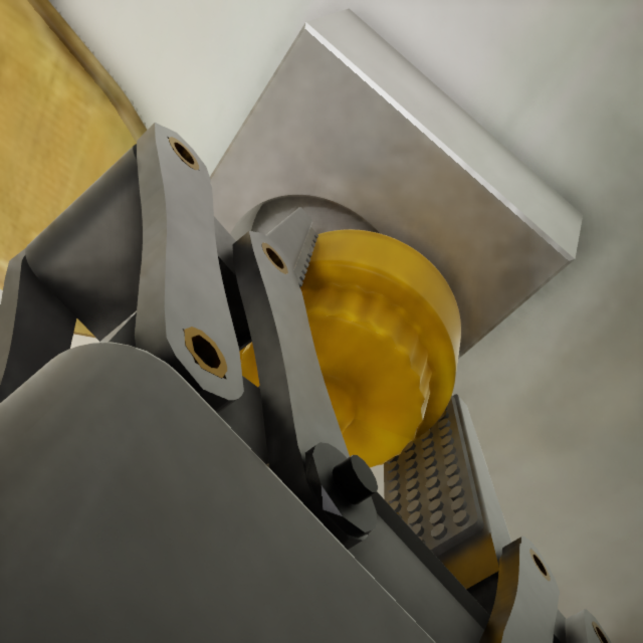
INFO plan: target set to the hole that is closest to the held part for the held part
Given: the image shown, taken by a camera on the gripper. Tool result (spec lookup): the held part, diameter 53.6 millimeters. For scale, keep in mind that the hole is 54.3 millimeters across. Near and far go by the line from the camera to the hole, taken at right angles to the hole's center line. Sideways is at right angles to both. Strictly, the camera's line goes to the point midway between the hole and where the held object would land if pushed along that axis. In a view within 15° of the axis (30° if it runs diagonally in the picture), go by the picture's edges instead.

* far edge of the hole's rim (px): (266, 351)
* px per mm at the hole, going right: 3.7
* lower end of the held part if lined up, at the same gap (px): (302, 301)
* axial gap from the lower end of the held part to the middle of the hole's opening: 6.4 mm
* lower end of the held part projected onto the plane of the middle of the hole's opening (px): (364, 314)
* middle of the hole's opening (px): (311, 290)
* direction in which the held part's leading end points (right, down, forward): [0.23, -0.47, 0.85]

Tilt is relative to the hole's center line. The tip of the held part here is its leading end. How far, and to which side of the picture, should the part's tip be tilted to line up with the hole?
6° to the right

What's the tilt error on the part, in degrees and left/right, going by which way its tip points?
6° left

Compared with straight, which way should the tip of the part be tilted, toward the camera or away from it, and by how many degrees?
Toward the camera, 5°

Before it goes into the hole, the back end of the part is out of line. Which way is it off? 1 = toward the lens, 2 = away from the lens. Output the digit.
1
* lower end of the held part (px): (356, 325)
